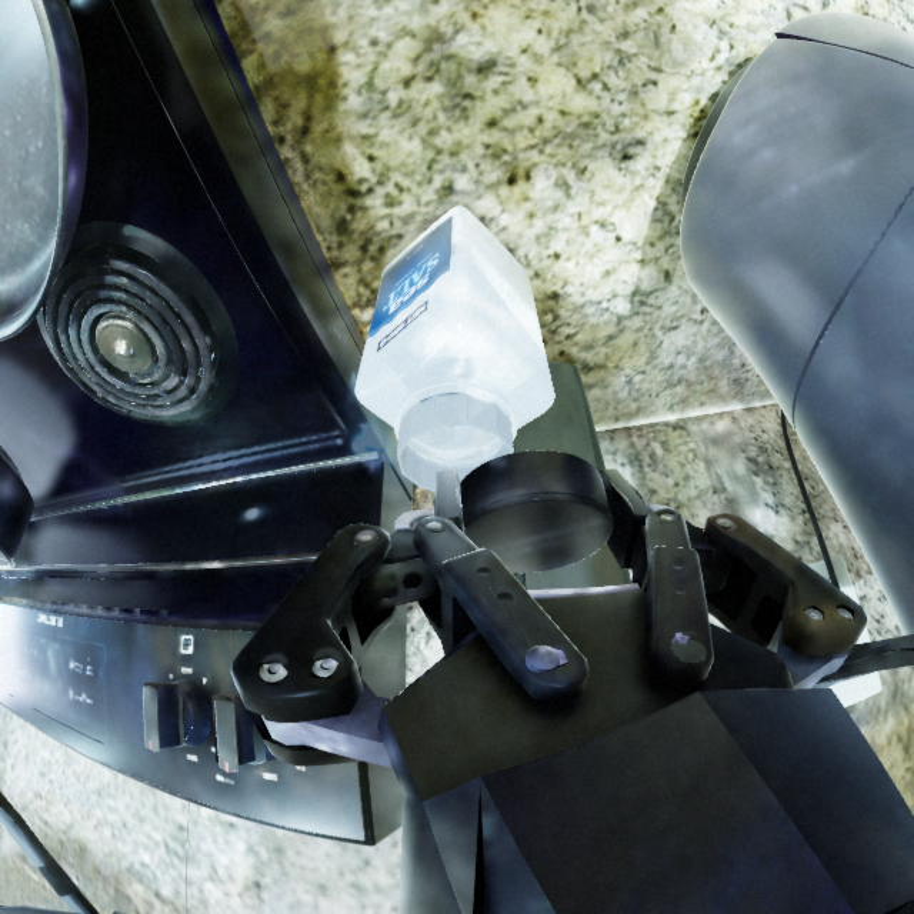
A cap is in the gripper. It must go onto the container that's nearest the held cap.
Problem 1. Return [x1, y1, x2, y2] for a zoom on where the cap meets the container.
[350, 320, 730, 700]
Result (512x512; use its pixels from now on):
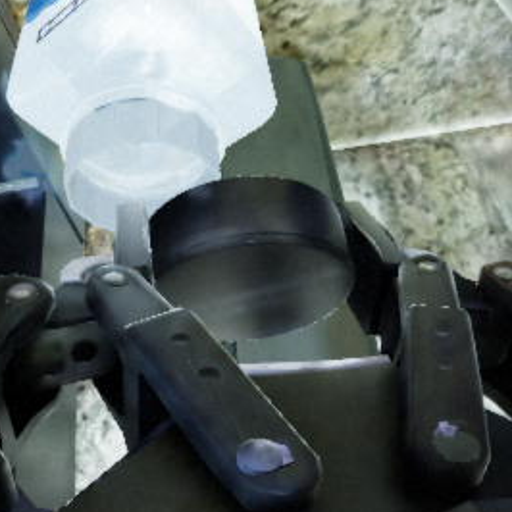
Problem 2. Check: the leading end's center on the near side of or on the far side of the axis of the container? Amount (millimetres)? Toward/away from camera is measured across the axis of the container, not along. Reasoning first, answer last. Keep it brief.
Leading end at x=242, y=238, container at x=142, y=192
Gap along the axis ≈ 25.5 mm
Pushed straight on, it lands at x=233, y=165
Its miss has a component of 20.3 px to the near side
Scale that way ≈ 2.06 px/mm
Offset = 20.3 / 2.06 = 9.9 mm
=> 9.9 mm to the near side
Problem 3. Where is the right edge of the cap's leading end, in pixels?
x=341, y=230
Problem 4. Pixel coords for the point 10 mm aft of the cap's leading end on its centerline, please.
x=246, y=269
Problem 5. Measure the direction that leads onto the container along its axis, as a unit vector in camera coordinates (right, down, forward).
[-0.01, -0.78, 0.62]
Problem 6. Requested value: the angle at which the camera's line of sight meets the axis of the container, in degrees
52
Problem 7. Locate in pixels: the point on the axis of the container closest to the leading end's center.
x=143, y=262
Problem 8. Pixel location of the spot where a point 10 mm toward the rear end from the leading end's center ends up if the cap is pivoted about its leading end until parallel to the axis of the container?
x=246, y=269
